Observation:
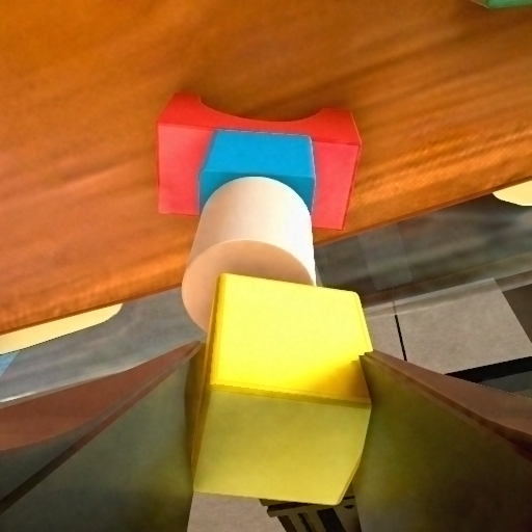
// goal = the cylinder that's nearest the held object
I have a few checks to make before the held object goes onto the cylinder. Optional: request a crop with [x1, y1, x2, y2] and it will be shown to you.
[120, 200, 440, 520]
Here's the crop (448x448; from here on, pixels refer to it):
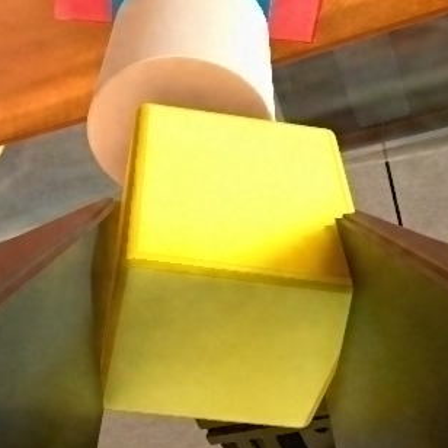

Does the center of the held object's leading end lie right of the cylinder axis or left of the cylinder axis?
Right

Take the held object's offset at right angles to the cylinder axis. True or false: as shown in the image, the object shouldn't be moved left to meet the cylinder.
False

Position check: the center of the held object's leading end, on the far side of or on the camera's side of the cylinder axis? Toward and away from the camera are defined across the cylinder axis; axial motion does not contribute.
Far side

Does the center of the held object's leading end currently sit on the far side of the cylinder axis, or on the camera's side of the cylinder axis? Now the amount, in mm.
7.2 mm to the far side

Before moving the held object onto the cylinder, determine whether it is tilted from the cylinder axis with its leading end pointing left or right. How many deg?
2 deg left

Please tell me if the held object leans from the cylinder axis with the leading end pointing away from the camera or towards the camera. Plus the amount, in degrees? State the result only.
2 deg towards

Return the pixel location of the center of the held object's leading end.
(218, 190)

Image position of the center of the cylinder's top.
(181, 137)

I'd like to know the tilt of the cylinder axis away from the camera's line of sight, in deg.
38

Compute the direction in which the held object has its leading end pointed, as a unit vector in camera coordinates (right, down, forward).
[0.00, -0.59, 0.80]

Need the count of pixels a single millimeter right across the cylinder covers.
6.6

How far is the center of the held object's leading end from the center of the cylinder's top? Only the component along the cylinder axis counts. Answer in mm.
3.4 mm

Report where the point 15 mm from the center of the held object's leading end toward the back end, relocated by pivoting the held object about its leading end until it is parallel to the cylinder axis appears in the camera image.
(216, 266)

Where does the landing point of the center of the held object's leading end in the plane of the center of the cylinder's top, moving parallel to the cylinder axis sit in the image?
(218, 176)

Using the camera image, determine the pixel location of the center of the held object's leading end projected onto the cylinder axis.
(179, 151)
